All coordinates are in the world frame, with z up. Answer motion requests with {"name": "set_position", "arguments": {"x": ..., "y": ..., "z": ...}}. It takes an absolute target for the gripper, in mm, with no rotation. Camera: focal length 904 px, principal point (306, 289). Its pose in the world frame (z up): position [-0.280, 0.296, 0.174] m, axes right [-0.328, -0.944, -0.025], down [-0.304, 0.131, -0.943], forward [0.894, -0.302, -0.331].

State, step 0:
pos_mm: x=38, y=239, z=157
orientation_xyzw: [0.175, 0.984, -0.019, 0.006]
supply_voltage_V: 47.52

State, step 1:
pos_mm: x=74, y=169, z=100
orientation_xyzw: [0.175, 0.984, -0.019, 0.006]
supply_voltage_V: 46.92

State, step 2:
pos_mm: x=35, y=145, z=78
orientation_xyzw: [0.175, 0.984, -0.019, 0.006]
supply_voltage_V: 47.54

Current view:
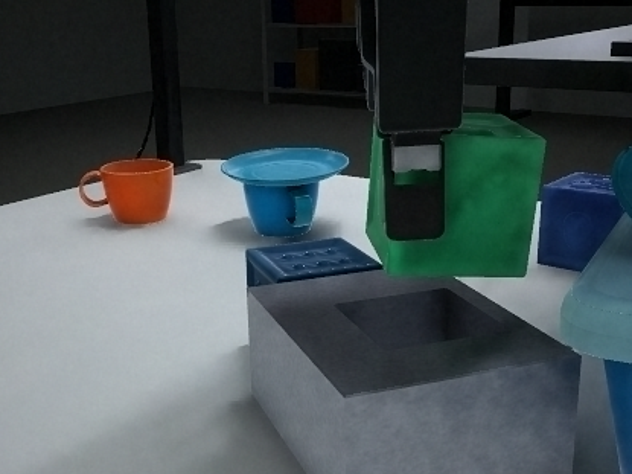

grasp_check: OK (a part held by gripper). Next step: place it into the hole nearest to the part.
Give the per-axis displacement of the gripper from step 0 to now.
x=-3, y=-94, z=-79

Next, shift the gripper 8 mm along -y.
{"name": "set_position", "arguments": {"x": 35, "y": 137, "z": 78}}
